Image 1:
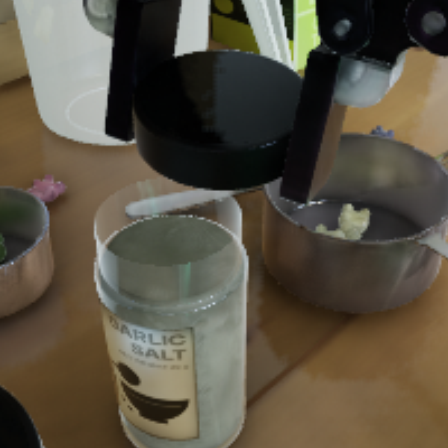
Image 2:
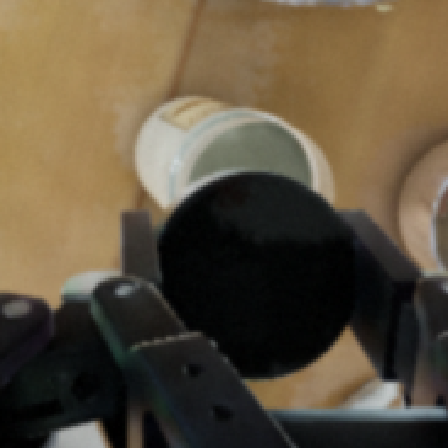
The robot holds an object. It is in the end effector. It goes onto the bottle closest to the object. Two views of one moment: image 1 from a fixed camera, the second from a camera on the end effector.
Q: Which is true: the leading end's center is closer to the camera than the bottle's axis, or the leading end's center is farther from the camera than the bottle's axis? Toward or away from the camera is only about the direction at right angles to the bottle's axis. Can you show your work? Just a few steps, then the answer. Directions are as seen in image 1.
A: Image 1: leading end at (222, 133), bottle at (170, 254)
Image 2: leading end at (244, 266), bottle at (246, 188)
Let g be the gap along the axis, d the offset away from image 1's camera, and s the offset to the right in image 1
s ≈ 15.2 mm
In image 1 it looks 30.0 mm out along the axis: 0.77 g + 0.64 d - 0.03 s = 30.0
In image 2 it looks 8.9 mm out along the axis: 0.33 g + 0.83 d - 0.44 s = 8.9
Solving: g = 35.8 mm, d = 4.6 mm
Final answer: farther
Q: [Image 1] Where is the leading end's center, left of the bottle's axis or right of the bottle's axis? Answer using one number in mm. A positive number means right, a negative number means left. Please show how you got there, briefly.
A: Leading end at (222, 133), bottle at (170, 254)
Gap along the axis ≈ 36.0 mm
Pushed straight on, it lands at (223, 242)
Its miss has a component of 53.8 px right
Scale that way ≈ 3.53 px/mm
Offset = 53.8 / 3.53 = 15.2 mm
Final answer: 15.2
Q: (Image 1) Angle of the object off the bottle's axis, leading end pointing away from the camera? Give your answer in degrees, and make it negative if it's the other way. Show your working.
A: If it were straight, the object would be seen about 61° from end-on
It's seen about 53° from end-on
Its tail end leans 61 - 53 = 8° closer to the camera, so its leading end points farther from the camera
Final answer: 8
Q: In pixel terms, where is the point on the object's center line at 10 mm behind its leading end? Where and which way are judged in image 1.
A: (222, 100)
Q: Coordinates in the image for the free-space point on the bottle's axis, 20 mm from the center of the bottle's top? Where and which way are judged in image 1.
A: (166, 196)
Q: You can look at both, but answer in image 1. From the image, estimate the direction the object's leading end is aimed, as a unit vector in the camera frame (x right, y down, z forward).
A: [-0.01, 0.80, 0.60]
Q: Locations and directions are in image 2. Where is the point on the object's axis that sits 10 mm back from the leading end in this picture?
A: (253, 275)
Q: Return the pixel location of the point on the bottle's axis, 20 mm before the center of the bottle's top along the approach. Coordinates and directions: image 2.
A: (269, 202)
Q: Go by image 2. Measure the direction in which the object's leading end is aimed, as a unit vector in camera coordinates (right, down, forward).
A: [0.00, -0.01, 1.00]
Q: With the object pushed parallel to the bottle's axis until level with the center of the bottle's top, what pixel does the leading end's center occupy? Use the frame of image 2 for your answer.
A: (207, 229)
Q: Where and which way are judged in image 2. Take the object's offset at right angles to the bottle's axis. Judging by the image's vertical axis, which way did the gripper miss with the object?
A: Down
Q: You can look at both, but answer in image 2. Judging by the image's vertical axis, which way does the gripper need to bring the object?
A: Up
